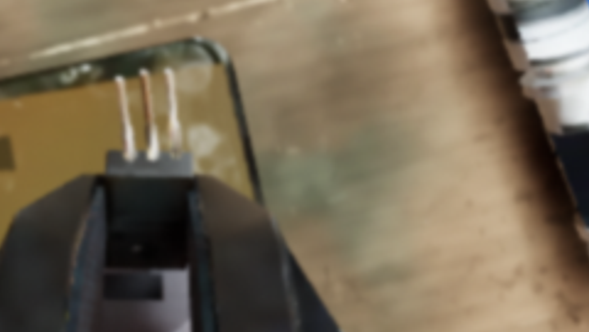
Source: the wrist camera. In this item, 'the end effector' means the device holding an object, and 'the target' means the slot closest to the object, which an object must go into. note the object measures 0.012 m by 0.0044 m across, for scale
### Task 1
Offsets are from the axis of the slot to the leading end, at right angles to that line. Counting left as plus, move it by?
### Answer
3.6 mm

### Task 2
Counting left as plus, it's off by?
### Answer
-3.6 mm

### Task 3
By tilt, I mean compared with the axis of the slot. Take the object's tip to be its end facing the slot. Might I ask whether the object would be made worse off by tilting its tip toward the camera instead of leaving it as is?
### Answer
No

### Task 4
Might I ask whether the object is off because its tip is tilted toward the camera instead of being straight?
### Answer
No
